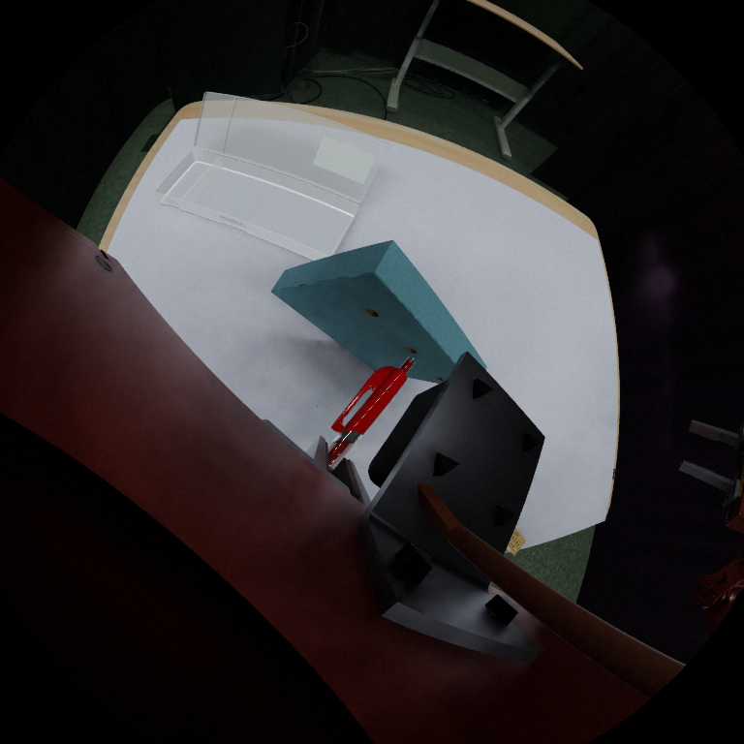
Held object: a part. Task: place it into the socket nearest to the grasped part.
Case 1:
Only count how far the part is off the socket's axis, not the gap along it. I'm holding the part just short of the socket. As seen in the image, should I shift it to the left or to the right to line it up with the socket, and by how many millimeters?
To the left, 2.9 mm
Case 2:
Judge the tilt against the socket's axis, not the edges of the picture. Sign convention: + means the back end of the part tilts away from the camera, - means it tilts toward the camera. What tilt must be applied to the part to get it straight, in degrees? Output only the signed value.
+7
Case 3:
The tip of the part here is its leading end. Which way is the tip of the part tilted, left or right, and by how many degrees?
Right, 13 degrees
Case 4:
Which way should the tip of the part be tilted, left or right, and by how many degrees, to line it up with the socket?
Left, 13 degrees
